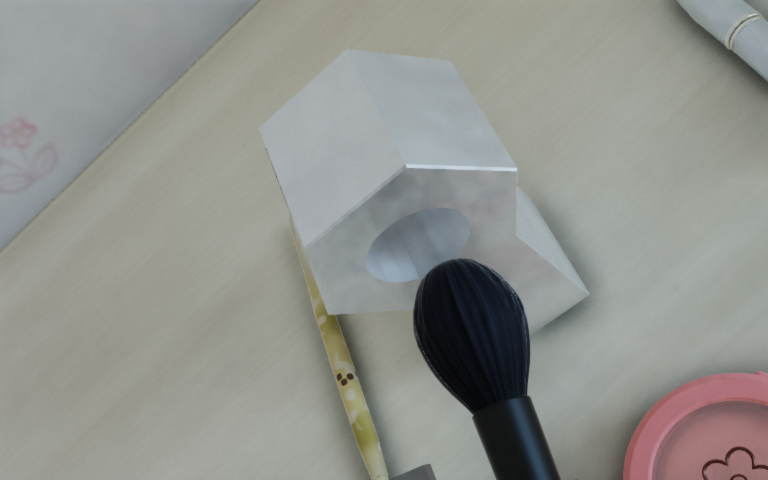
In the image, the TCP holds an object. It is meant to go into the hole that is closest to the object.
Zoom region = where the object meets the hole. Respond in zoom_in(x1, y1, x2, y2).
zoom_in(250, 10, 720, 480)
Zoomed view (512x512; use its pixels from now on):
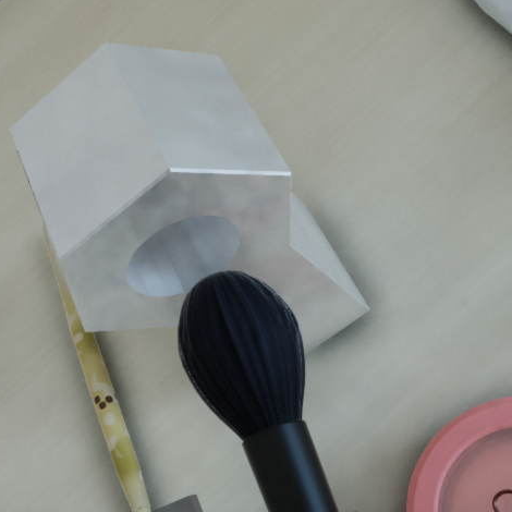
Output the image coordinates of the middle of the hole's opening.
[184, 257]
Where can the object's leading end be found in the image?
[213, 277]
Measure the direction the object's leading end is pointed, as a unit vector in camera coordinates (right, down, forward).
[-0.31, -0.86, 0.40]
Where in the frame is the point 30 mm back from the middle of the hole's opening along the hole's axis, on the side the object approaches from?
[236, 364]
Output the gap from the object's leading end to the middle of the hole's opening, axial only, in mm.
5 mm
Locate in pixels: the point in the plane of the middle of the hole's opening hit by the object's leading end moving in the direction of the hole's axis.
[205, 261]
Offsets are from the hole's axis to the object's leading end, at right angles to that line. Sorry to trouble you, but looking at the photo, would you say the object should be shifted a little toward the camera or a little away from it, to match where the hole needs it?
toward
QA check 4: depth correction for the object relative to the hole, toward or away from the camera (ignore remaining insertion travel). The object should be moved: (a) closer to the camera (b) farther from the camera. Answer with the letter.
a
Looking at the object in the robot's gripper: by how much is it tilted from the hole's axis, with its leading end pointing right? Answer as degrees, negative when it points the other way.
5
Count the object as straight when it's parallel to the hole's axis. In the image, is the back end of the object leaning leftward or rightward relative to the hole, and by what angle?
Leftward, 5°
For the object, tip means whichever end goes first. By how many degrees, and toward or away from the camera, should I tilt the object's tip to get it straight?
11 degrees, away from the camera.
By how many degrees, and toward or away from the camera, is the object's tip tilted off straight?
11 degrees, toward the camera.
